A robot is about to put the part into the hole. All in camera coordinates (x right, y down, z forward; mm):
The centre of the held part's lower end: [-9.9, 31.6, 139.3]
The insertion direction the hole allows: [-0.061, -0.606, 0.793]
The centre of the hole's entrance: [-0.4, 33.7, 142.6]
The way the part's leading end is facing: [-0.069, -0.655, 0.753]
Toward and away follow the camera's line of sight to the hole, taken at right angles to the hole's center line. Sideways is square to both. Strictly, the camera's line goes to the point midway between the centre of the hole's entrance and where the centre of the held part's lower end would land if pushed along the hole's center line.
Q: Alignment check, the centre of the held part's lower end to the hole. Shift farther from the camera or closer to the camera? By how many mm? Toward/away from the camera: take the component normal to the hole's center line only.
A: 3.7 mm farther
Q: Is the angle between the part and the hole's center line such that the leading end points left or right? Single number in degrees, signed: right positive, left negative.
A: 0
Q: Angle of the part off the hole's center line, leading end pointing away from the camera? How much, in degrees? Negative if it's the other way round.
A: -4
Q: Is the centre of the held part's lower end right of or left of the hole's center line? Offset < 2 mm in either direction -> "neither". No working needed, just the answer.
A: left
